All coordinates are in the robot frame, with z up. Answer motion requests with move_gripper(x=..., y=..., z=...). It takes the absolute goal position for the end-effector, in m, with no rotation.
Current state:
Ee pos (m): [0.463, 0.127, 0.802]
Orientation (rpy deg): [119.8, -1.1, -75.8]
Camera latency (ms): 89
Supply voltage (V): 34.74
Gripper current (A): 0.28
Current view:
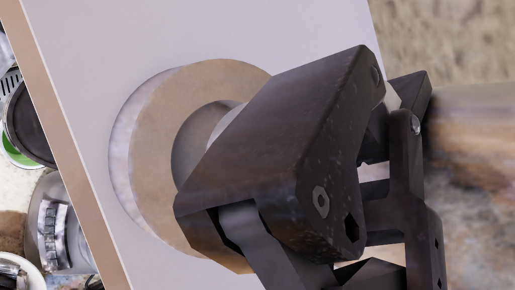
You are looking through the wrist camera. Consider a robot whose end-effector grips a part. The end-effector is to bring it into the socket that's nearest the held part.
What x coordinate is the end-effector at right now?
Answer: 0.463 m
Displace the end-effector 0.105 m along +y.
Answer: move_gripper(x=0.463, y=0.232, z=0.802)
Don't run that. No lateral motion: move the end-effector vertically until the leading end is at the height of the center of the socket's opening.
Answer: move_gripper(x=0.463, y=0.127, z=0.768)
